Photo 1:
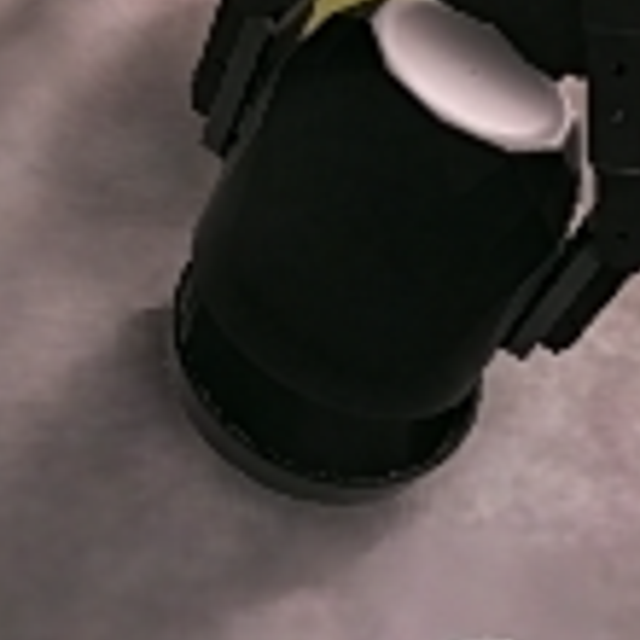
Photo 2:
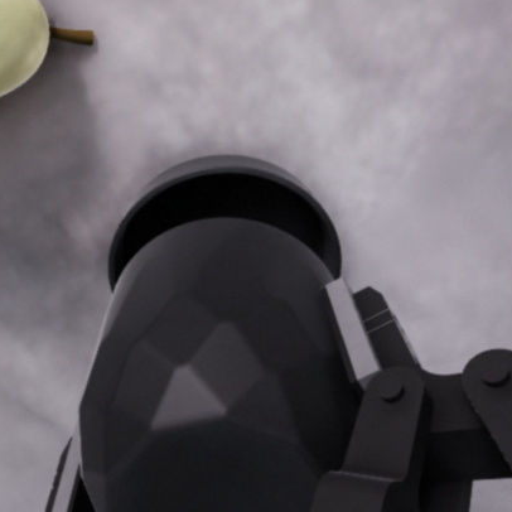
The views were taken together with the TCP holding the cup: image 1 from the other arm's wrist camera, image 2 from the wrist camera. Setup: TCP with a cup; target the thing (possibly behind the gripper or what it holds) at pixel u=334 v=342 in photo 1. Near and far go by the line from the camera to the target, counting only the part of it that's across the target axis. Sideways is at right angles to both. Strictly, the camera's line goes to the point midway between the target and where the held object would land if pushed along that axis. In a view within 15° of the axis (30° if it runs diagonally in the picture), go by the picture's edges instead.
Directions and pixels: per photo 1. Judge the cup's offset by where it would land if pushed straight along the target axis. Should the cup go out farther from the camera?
Yes
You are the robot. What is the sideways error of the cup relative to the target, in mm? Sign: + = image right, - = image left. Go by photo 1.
-3.7 mm
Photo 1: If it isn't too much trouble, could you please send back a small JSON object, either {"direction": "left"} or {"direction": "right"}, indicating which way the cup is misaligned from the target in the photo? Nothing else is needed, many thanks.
{"direction": "left"}
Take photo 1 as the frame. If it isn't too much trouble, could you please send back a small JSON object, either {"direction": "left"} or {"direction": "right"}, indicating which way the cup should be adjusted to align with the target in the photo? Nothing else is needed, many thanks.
{"direction": "right"}
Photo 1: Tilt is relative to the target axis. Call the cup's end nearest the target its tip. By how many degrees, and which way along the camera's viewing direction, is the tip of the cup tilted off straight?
9° toward the camera
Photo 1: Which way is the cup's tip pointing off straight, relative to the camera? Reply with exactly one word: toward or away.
toward
